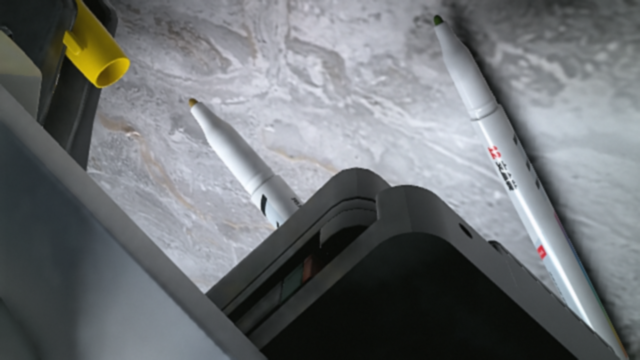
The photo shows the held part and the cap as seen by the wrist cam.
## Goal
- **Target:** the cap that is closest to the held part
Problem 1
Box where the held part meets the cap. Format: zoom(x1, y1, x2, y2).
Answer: zoom(70, 10, 300, 240)
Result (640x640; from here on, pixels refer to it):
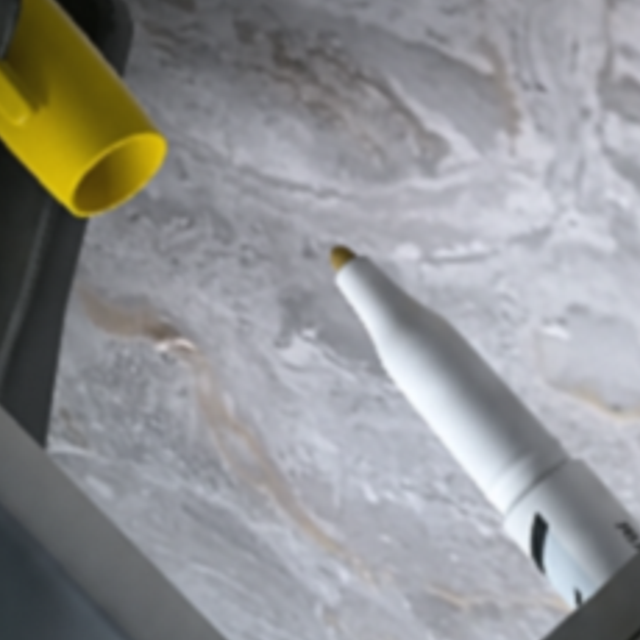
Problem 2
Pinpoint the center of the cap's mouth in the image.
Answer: [118, 174]
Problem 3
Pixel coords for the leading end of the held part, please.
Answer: [333, 247]
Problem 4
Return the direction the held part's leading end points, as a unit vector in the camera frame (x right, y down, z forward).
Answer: [-0.65, -0.74, 0.17]
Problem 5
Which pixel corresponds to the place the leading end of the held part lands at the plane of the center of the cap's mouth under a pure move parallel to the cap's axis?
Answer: [251, 154]
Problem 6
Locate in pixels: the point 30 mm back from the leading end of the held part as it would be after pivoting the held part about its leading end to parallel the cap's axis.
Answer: [530, 473]
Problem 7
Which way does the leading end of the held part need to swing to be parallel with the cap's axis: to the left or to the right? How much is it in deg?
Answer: Left, 0.6°
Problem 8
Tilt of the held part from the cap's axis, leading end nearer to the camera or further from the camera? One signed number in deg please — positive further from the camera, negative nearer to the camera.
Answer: 1.0
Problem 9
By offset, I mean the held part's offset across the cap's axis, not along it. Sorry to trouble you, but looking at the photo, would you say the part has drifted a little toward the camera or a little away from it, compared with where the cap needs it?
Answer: away
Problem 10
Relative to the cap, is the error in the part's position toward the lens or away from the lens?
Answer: Away from the lens
